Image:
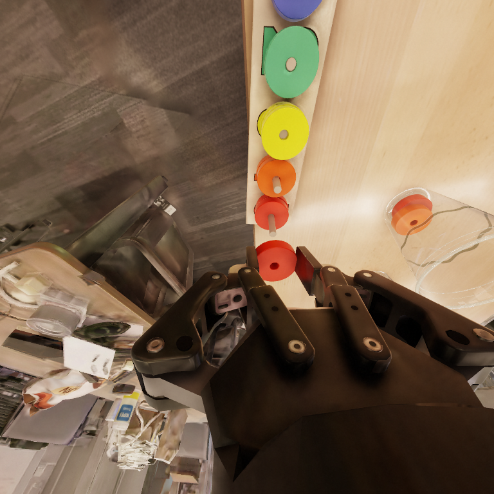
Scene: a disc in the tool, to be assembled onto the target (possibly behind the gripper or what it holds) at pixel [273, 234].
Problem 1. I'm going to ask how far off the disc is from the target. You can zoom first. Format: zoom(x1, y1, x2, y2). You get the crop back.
zoom(230, 190, 330, 290)
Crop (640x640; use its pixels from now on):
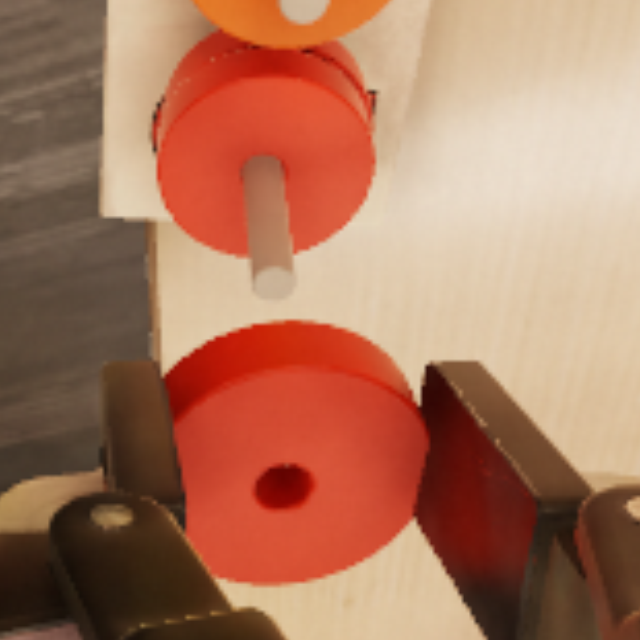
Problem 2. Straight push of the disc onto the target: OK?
Not yet. Swing the disc's tail end 5.9° left and 4.1° to the far side, pivoting on its leading end. Move the disc 2 mm right and 1 mm to the far side. Then push it straight on.
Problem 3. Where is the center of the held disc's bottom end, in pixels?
(275, 433)
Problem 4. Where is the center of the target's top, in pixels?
(274, 285)
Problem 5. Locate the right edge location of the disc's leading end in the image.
(414, 410)
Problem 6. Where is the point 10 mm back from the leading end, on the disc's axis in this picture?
(288, 483)
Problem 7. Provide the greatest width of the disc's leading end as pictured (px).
282
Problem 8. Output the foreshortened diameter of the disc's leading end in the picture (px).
212
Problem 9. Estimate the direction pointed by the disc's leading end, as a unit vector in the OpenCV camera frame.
[-0.06, -0.59, 0.81]
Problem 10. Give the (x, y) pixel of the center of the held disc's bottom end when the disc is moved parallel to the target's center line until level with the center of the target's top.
(260, 282)
